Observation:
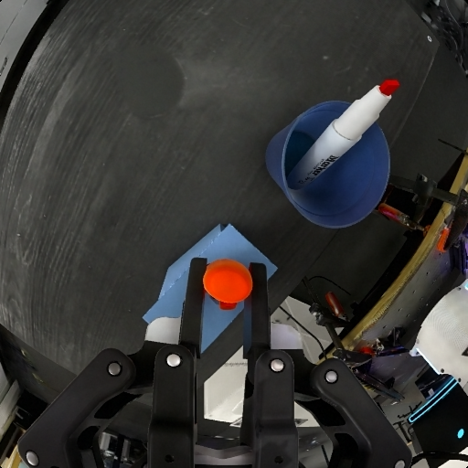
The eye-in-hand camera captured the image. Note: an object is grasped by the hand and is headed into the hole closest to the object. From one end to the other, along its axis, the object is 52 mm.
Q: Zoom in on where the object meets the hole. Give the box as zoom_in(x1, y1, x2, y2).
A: zoom_in(180, 230, 290, 340)
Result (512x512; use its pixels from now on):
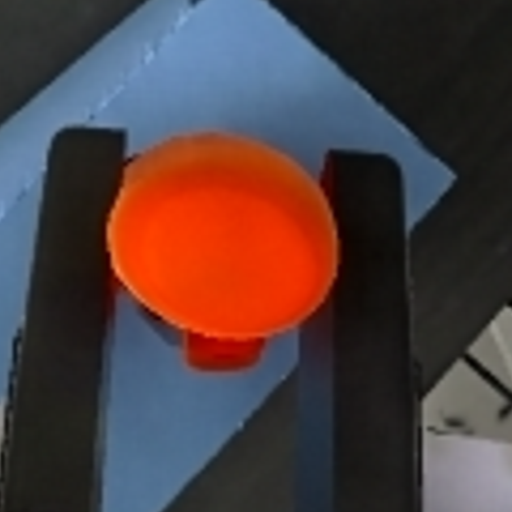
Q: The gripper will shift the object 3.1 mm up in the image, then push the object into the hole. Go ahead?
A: No. That move goes the wrong way. Tilt the object's tail end 5° right and 3° up in the image, pivoting on its leading end. Shift the object 3.1 mm down in the image. Then guide it straight in.
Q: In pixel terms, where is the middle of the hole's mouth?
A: (196, 234)
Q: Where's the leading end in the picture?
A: (207, 209)
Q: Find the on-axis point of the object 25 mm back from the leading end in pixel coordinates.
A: (216, 231)
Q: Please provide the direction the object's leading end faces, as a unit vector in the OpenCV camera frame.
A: [-0.08, 0.10, 0.99]
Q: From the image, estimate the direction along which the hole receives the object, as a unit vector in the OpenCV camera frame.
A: [-0.16, 0.15, 0.98]
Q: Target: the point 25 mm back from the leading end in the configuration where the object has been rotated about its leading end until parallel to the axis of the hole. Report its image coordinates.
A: (238, 215)
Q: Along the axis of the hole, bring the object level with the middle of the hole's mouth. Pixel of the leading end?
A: (206, 209)
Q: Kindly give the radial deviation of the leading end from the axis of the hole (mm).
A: 3.3
